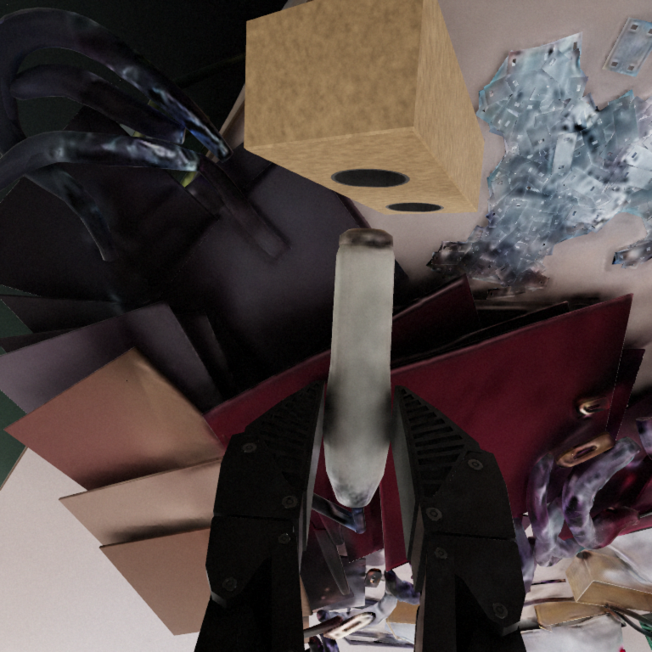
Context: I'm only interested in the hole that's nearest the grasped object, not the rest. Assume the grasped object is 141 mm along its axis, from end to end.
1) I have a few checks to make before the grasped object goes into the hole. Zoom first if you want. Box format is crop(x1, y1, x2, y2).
crop(160, 150, 490, 480)
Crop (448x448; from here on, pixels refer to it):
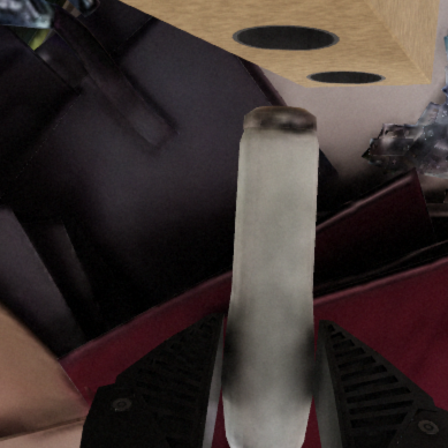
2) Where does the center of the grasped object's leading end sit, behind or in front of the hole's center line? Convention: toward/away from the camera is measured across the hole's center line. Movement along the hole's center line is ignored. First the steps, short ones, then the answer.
Leading end at (280, 109), hole at (285, 39)
Gap along the axis ≈ 19.8 mm
Pushed straight in, it lands at (285, 44)
Its miss has a component of 5.1 px away from the viewer
Scale that way ≈ 0.77 px/mm
Offset = 5.1 / 0.77 = 6.6 mm
Answer: behind
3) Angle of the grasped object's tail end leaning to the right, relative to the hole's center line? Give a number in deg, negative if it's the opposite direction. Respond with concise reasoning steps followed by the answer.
Leading end at (280, 109)
50 mm back along its center line: (273, 264)
If it were straight, that would be at (271, 264)
The difference has a component of 2.0 px to the right
At about 3.04 px/mm, that's 2.0 / 3.04 = 0.7 mm
Its tail end leans asin(0.7 / 50) = 1° that way, so its leading end points to the left
Answer: 1
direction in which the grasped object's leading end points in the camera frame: [0.04, -0.99, -0.12]
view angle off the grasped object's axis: 83 degrees
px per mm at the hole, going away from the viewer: 0.8
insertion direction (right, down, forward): [0.05, -0.99, -0.14]
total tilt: 1 degree
